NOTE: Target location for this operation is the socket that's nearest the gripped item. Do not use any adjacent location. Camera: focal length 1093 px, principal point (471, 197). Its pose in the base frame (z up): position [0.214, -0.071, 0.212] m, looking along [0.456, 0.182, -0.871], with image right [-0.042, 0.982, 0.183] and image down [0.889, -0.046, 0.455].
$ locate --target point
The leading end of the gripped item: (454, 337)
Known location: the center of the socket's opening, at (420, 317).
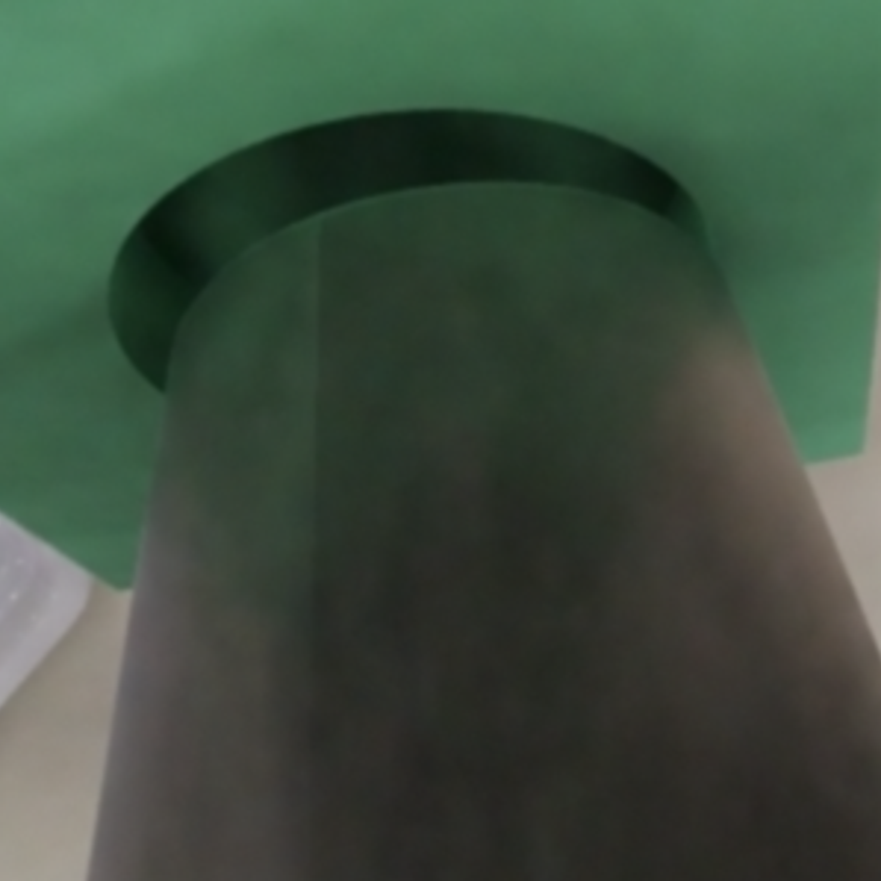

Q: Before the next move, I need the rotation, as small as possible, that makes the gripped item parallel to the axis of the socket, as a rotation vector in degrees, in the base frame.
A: [1, -2, -1]
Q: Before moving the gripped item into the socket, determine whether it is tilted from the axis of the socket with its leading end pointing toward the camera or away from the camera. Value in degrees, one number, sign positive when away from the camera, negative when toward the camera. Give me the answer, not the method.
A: -3
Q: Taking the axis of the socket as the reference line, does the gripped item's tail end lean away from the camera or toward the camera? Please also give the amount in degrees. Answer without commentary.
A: 3° away
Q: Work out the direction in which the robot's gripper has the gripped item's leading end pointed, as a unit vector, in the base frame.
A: [-0.43, 0.04, -0.90]
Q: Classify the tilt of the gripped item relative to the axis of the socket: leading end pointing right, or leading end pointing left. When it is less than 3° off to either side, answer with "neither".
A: neither
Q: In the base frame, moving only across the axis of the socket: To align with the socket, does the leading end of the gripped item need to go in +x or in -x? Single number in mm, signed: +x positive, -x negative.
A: 0.5
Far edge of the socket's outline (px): (434, 451)
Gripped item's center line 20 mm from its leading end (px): (474, 508)
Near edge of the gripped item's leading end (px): (445, 174)
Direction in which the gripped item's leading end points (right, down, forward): [-0.11, -0.80, 0.59]
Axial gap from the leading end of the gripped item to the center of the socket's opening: 3.1 mm
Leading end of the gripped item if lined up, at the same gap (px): (421, 340)
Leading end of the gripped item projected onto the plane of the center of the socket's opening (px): (452, 313)
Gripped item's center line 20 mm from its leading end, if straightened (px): (470, 505)
